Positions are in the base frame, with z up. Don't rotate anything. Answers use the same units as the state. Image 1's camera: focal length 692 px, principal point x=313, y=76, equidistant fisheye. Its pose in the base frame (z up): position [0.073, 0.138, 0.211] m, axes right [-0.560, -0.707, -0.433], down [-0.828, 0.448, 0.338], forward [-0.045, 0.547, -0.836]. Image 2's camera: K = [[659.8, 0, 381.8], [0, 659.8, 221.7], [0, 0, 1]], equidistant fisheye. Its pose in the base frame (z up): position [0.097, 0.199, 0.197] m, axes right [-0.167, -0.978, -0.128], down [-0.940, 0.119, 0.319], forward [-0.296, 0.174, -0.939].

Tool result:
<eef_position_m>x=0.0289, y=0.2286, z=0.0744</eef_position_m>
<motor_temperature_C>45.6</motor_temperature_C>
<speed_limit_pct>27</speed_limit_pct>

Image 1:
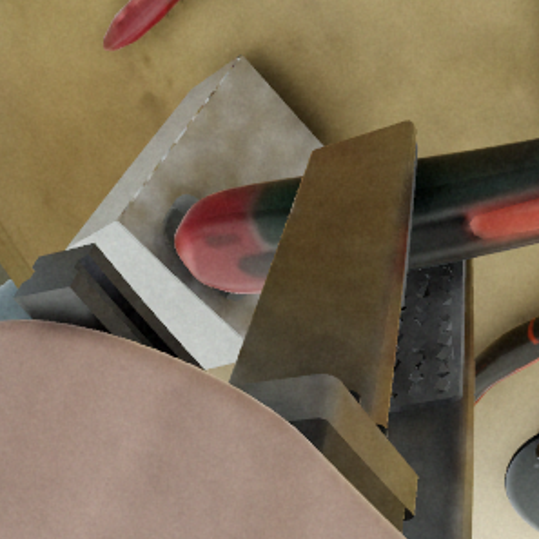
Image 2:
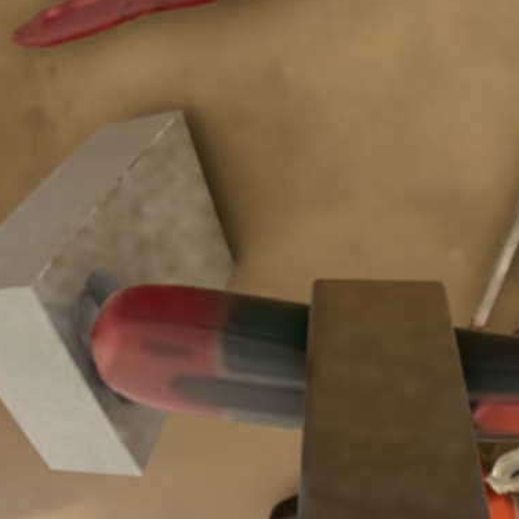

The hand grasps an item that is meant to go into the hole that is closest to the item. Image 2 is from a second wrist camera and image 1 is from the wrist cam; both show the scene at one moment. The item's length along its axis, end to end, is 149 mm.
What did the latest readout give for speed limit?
27%
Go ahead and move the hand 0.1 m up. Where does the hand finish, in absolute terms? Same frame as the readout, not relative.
x=0.0289, y=0.2286, z=0.1744
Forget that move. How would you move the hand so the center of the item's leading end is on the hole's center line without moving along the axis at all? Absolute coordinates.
x=0.0255, y=0.2286, z=0.0673
